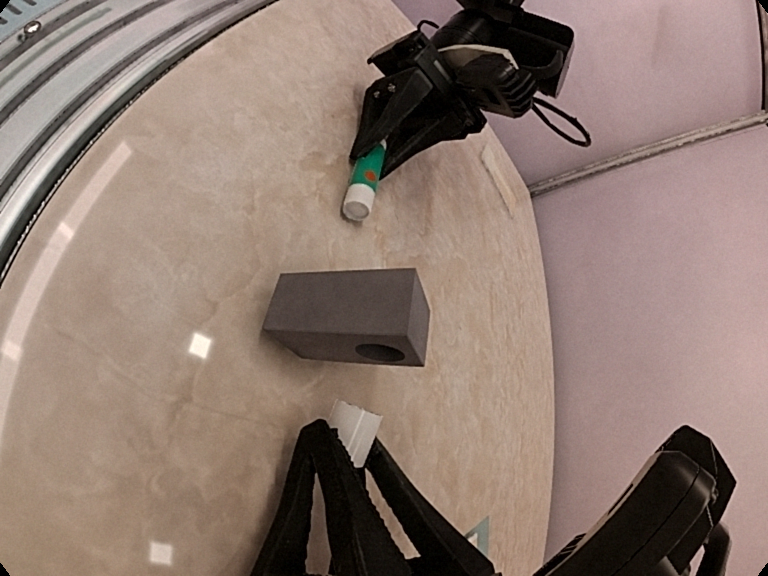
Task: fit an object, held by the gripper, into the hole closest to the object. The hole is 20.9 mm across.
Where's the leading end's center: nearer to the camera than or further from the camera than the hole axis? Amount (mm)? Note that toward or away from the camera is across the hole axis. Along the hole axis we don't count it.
further, 2 mm
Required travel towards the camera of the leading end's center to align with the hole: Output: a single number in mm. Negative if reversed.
+2
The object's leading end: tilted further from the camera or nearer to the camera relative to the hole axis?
nearer
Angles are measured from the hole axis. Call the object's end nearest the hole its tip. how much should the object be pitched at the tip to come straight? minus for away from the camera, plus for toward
-10°
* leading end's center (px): (359, 408)
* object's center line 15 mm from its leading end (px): (345, 442)
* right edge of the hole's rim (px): (405, 357)
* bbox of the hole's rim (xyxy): [354, 343, 405, 361]
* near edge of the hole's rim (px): (381, 344)
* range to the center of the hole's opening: 13.4 cm
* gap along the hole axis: 24 mm
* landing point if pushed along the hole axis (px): (369, 352)
